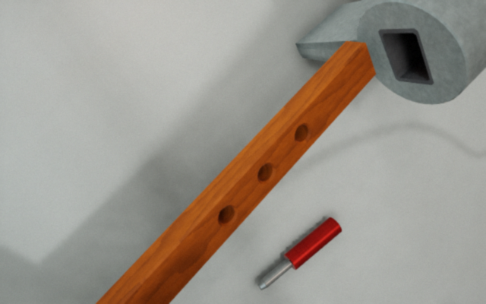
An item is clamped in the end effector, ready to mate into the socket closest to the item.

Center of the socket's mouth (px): (405, 57)
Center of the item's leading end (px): (361, 57)
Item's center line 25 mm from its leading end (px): (322, 99)
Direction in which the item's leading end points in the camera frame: [0.68, -0.71, 0.21]
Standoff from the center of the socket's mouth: 8.4 mm
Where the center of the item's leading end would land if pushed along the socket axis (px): (375, 44)
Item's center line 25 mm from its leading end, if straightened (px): (318, 96)
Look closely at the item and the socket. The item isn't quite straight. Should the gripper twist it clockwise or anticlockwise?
anticlockwise
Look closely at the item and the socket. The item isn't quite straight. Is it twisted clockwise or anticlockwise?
clockwise
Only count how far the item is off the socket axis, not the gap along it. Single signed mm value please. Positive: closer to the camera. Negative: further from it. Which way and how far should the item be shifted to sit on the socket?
7.1
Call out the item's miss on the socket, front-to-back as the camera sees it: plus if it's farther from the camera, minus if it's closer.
+7.1 mm
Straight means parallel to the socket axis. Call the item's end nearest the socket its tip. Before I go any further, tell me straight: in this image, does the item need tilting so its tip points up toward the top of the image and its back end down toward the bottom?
No
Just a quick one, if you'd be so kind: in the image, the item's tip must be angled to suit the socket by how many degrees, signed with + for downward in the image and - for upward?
+4°
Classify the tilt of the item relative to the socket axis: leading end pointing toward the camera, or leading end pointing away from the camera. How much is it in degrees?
Away, 1°
